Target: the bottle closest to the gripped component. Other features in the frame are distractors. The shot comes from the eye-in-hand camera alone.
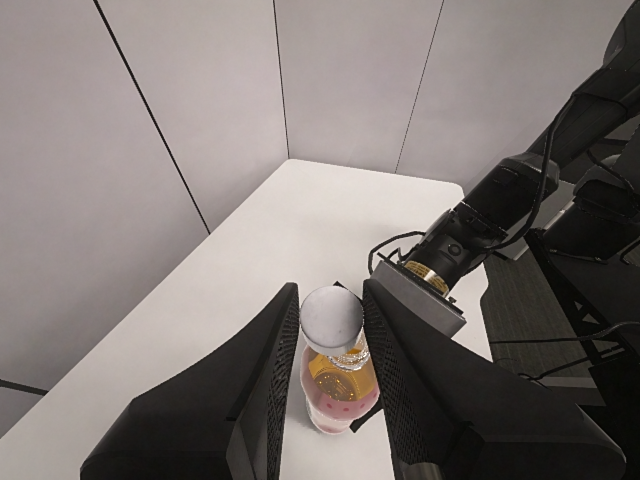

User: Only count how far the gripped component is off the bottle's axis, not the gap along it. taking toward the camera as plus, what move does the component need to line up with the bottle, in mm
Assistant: -5.4 mm
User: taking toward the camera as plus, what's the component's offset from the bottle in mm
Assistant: +5.4 mm
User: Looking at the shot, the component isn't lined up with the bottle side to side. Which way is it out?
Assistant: Left
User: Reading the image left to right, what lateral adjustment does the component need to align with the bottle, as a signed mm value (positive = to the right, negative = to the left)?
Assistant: +10.0 mm
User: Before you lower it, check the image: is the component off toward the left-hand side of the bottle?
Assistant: Yes
